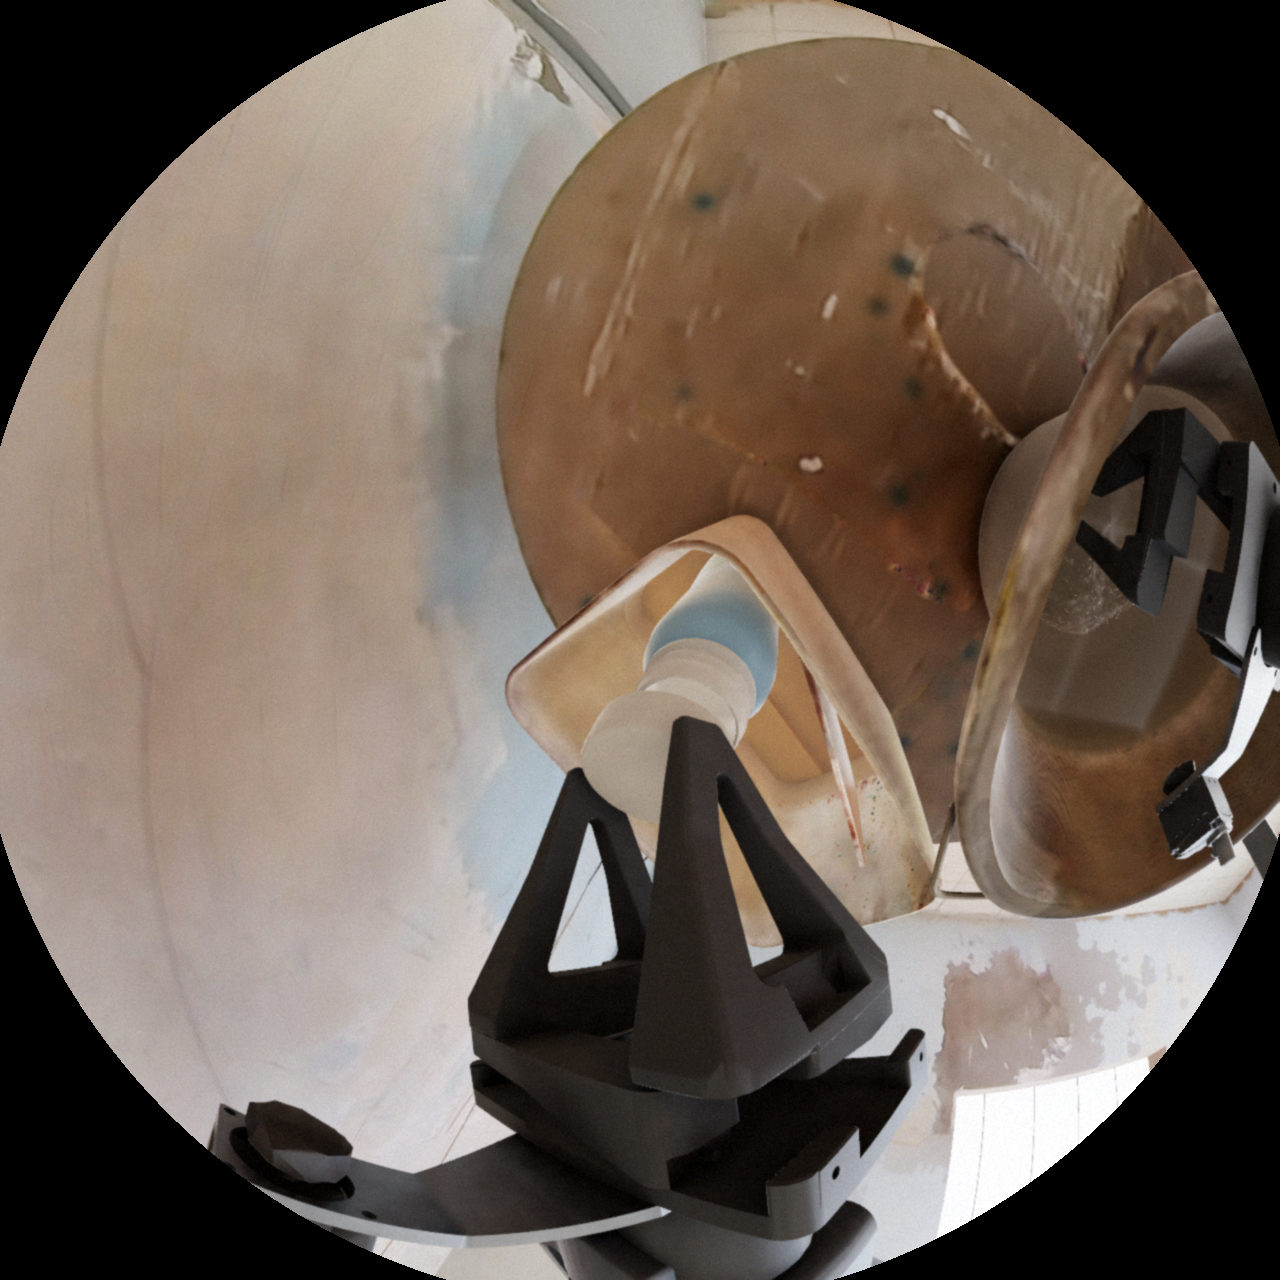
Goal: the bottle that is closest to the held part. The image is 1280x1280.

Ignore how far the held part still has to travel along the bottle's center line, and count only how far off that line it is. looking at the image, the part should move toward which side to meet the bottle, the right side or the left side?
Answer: the right side
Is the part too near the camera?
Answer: No
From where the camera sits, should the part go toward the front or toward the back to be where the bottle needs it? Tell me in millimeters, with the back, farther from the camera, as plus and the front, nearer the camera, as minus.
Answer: -2.6 mm
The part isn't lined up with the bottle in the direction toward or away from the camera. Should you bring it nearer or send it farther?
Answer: Nearer
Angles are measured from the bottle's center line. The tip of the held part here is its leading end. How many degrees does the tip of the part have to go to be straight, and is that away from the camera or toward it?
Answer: 6°, away from the camera
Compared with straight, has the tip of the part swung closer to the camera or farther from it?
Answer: closer
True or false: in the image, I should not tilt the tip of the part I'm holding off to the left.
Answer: True
